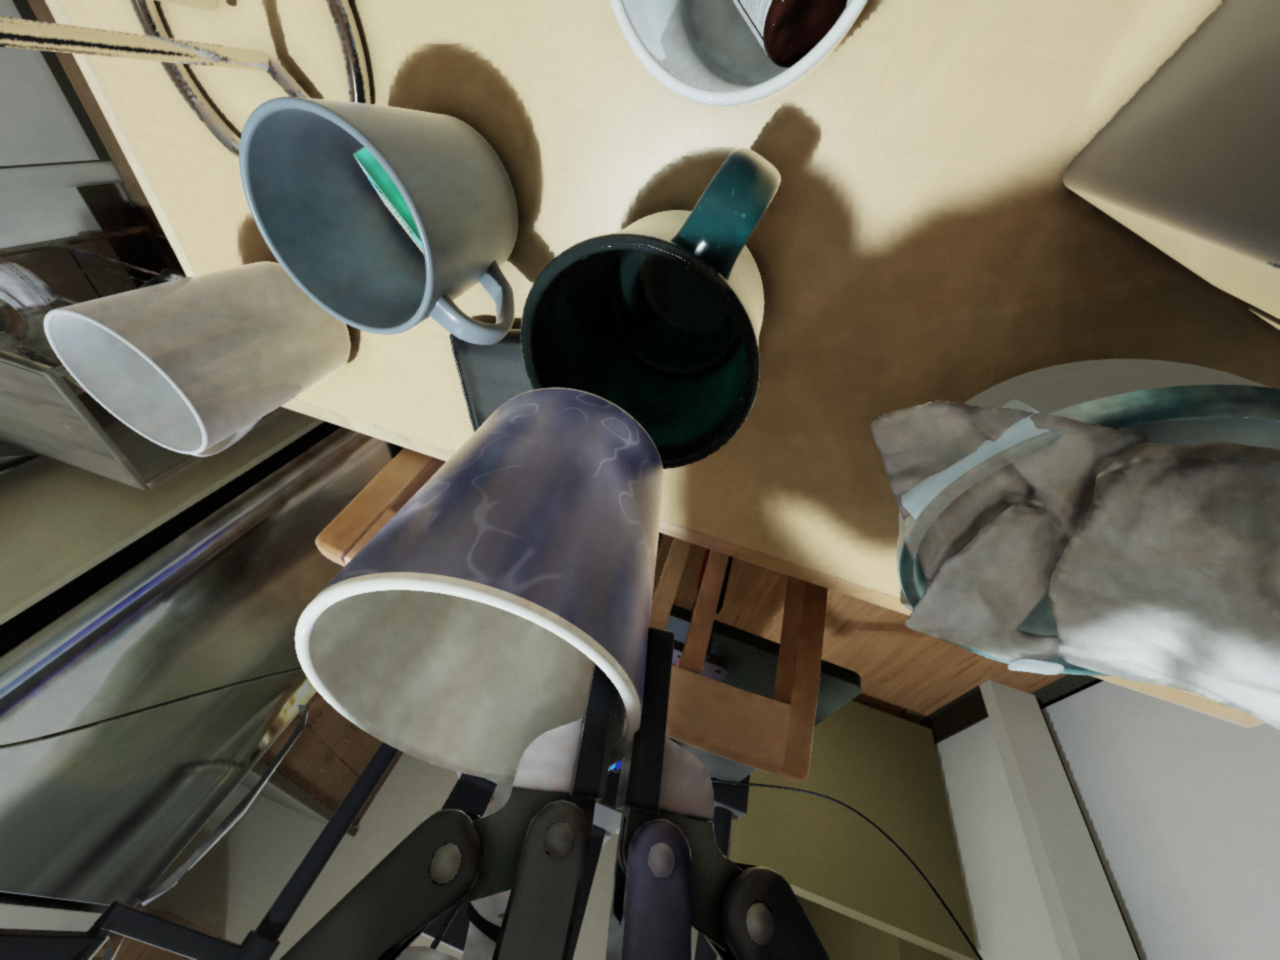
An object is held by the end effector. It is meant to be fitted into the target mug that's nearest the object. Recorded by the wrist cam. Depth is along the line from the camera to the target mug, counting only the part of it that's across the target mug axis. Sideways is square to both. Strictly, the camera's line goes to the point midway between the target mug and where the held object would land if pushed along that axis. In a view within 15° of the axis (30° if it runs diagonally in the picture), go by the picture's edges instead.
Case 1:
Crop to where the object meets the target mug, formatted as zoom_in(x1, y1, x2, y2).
zoom_in(110, 20, 880, 790)
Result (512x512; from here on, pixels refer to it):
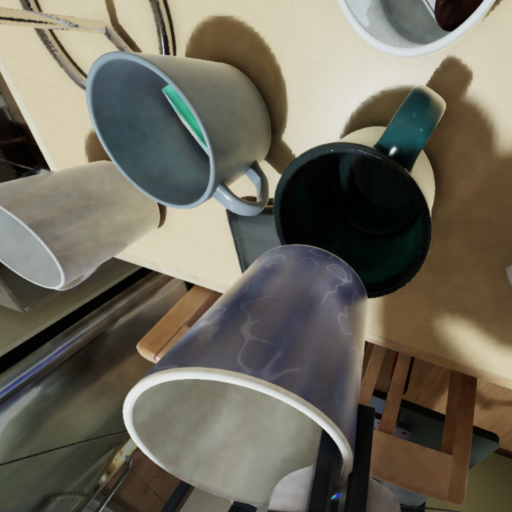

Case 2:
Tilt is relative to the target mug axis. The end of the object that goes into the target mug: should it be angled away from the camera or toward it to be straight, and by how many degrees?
Toward the camera, 10°

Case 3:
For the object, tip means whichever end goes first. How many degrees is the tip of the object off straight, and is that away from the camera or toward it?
10°, away from the camera

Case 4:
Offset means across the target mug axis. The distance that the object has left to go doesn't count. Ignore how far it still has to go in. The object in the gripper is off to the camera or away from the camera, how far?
Away from the camera, 30.2 mm.

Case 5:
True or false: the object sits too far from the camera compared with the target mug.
True

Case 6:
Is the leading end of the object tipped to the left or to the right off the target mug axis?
Left

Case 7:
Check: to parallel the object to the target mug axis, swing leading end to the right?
Yes

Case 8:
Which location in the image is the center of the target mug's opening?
[347, 234]

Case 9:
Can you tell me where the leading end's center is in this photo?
[306, 303]

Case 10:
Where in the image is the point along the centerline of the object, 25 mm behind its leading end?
[294, 328]

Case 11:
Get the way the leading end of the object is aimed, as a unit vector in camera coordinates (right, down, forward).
[0.12, -0.55, 0.82]

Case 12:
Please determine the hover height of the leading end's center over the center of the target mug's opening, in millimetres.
41.3 mm

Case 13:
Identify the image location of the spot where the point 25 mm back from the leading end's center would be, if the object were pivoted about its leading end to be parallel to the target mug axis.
[287, 331]
